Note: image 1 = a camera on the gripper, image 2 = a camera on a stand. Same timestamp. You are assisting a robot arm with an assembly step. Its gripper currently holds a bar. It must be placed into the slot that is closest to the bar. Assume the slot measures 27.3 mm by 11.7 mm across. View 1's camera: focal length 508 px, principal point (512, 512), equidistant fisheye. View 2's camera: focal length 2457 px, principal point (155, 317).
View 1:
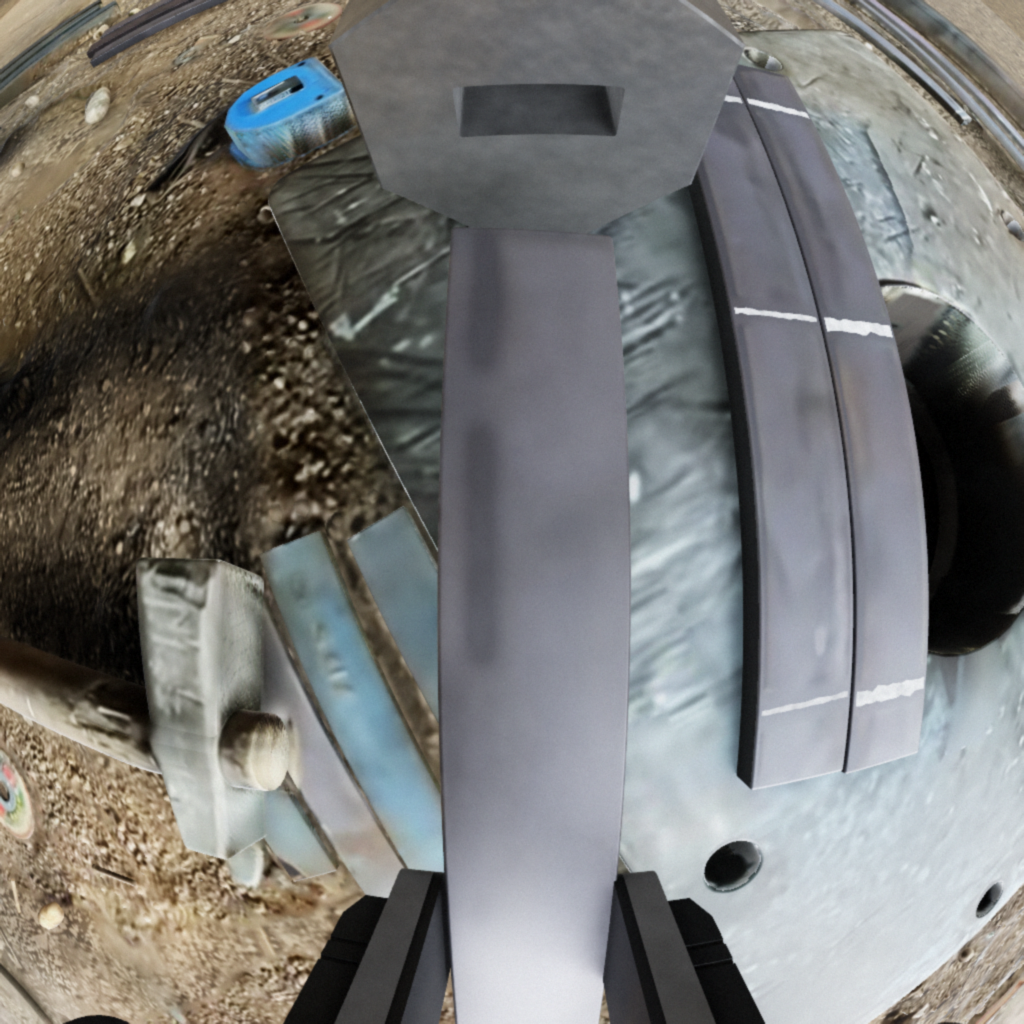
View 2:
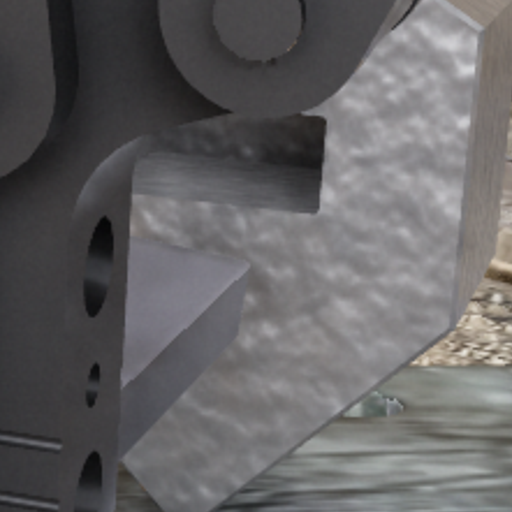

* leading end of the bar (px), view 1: (530, 244)
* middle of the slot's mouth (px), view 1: (538, 110)
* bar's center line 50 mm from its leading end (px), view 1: (532, 569)
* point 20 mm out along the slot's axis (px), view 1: (545, 190)
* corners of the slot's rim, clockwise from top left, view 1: (451, 87), (625, 87), (616, 136), (459, 137)
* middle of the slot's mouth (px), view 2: (209, 153)
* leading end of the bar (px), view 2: (138, 275)
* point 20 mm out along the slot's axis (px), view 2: (169, 183)
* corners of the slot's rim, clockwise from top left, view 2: (100, 92), (327, 116), (318, 215), (94, 189)
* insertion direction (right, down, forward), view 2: [0.24, -0.23, 0.94]
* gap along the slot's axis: 22.7 mm
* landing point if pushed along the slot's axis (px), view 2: (185, 235)
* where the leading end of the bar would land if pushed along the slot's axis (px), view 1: (526, 151)
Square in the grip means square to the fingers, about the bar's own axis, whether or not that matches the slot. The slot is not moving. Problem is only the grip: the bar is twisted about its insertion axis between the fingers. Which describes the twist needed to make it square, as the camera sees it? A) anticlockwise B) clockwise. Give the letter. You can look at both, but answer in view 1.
A
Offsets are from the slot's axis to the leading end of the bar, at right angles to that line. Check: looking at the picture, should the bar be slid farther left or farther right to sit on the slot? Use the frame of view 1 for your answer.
Farther right
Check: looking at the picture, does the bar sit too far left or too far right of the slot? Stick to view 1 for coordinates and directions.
Too far left
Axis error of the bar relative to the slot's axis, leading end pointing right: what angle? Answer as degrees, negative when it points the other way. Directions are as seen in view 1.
1.3
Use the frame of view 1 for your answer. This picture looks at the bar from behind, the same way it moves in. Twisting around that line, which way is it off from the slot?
Clockwise.
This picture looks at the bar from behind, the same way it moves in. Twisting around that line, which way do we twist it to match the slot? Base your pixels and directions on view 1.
Counterclockwise.
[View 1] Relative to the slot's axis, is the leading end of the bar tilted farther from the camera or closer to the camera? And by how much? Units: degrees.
closer, 0.4 degrees
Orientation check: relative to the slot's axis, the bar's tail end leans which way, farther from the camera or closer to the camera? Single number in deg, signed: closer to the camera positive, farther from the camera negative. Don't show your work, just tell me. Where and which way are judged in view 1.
-0.4
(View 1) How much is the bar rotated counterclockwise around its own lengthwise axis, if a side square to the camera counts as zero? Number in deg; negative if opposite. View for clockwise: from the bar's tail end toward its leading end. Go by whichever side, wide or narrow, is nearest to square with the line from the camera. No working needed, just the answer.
-6.2
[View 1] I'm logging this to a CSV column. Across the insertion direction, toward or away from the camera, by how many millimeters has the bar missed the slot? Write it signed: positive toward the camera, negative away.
-10.0
